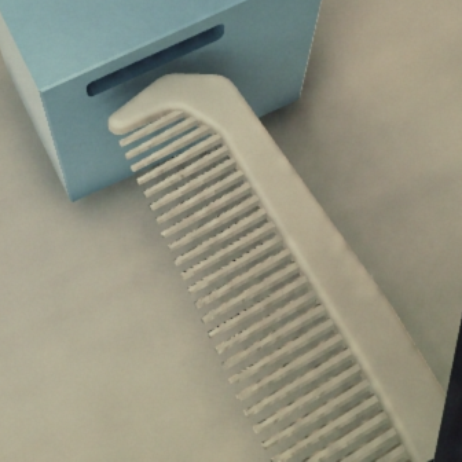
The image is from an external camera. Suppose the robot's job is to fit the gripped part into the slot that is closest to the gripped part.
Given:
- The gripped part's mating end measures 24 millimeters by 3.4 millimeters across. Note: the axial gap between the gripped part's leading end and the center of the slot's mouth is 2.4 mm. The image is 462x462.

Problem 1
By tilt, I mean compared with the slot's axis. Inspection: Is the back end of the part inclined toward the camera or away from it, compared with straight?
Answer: The back end is inclined 5.2° toward the camera.
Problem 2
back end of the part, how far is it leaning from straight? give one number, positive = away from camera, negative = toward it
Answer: -5.2°
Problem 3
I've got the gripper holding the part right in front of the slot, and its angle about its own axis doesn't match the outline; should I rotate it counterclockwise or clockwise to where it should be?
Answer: Rotate it 6.0° counterclockwise.
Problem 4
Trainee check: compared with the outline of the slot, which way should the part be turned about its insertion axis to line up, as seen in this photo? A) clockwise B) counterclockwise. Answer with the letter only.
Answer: B
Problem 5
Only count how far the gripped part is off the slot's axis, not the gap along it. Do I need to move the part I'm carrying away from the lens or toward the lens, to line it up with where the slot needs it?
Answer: I need to move it toward the lens.
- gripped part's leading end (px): (161, 79)
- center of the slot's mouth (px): (155, 60)
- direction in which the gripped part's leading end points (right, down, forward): [-0.37, -0.81, 0.46]
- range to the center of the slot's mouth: 18.3 cm
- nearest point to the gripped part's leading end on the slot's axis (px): (161, 71)
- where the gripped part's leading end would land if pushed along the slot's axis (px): (155, 68)
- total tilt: 5.2°
